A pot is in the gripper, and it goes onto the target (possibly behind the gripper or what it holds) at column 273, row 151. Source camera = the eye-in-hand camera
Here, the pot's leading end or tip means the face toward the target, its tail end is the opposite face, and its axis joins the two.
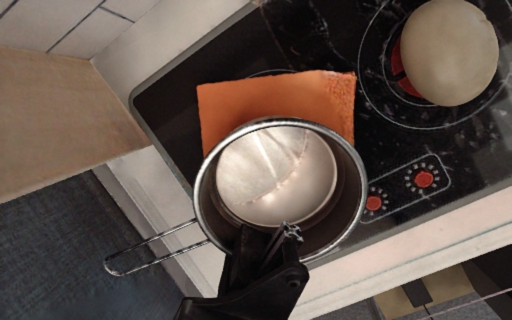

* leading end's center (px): (275, 178)
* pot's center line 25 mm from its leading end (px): (279, 199)
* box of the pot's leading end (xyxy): [211, 116, 338, 229]
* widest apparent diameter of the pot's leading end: 128 px
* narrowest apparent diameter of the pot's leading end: 111 px
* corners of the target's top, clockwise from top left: (193, 78), (355, 67), (349, 219), (209, 218)
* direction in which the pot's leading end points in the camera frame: [-0.03, -0.42, 0.90]
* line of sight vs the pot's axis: 30°
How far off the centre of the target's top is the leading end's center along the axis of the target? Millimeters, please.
Hard to tell from nearly end-on: about 8 to 28 mm. A side view would settle it.
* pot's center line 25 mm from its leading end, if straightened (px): (273, 192)
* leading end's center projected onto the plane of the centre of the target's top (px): (277, 171)
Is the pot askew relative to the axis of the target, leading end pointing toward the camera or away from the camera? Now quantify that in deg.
toward, 8°
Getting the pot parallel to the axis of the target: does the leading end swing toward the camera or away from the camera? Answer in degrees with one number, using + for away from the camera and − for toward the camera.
8
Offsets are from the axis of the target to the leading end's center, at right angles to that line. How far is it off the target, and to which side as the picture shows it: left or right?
5.7 mm to the right
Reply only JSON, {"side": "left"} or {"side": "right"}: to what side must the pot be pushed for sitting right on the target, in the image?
{"side": "left"}
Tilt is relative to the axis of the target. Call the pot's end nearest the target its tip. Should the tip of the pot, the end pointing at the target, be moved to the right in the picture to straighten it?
Yes
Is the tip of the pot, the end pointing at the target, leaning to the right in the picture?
No
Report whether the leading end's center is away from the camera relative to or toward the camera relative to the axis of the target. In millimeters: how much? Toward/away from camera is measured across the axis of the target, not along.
away, 14.2 mm
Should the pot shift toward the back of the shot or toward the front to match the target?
Toward the front
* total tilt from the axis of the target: 14°
